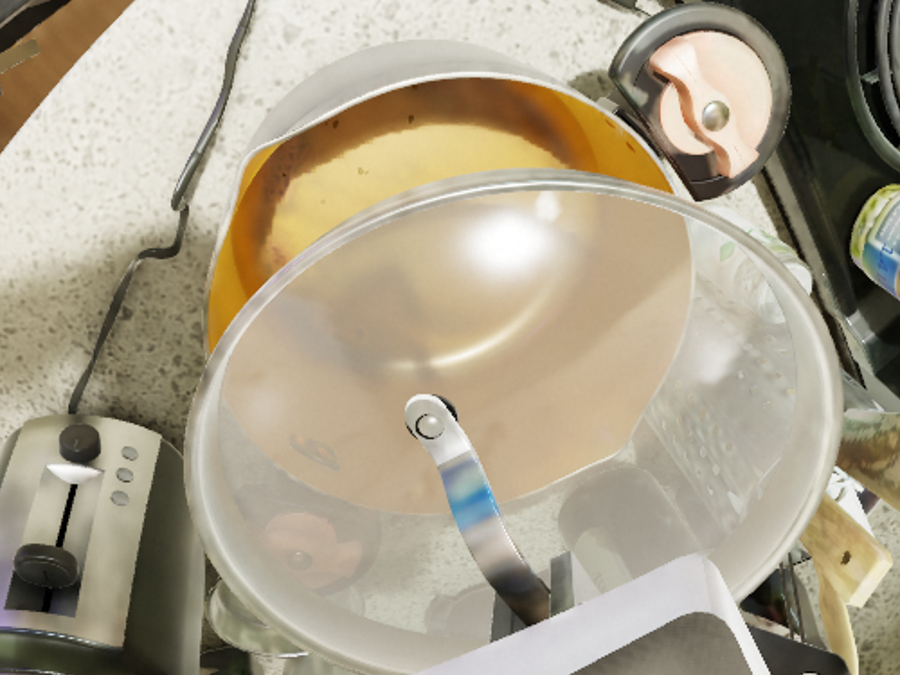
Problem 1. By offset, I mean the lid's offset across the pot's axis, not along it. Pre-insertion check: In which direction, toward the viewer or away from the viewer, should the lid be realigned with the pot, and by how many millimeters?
Toward the viewer, 12.2 mm

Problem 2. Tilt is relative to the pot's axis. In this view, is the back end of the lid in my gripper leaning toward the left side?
Yes

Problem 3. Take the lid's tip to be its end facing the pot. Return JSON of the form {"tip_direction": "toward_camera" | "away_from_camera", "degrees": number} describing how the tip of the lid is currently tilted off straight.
{"tip_direction": "away_from_camera", "degrees": 3}

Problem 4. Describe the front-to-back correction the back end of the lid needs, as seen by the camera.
Leaning away from the camera
